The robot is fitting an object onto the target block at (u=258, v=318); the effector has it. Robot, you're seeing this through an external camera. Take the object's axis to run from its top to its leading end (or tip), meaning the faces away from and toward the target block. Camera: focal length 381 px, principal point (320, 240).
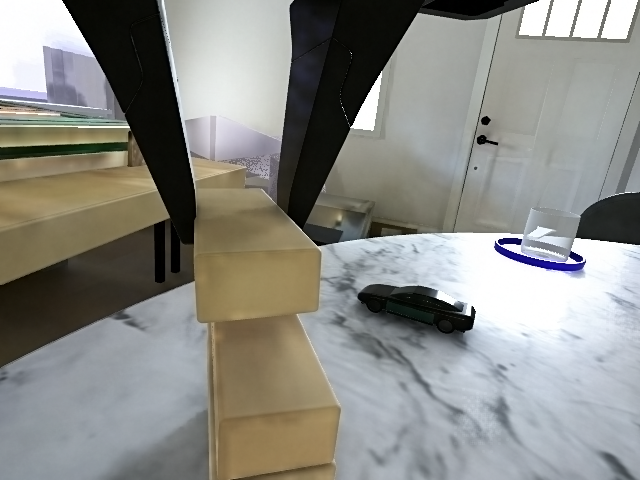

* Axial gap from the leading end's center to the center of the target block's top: 13.3 mm
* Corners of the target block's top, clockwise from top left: (210, 268), (277, 267), (345, 407), (217, 424)
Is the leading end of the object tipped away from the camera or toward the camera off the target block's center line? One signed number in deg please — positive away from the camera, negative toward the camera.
-1
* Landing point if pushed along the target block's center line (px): (239, 299)
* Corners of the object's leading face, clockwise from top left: (196, 225), (262, 224), (320, 313), (196, 326)
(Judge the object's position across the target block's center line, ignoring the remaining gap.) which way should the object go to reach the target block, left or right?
right
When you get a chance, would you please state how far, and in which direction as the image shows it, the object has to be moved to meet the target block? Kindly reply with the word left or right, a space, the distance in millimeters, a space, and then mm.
right 5.6 mm
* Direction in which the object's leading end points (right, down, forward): [-0.05, 0.96, 0.28]
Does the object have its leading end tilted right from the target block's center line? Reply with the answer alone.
Yes
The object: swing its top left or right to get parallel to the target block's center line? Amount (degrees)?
3° right
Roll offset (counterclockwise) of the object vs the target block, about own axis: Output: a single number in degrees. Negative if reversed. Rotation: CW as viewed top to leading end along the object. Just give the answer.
1
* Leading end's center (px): (241, 257)
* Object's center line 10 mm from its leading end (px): (240, 223)
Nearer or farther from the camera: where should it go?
nearer
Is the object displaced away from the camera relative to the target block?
Yes
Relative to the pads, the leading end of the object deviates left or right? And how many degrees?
0°
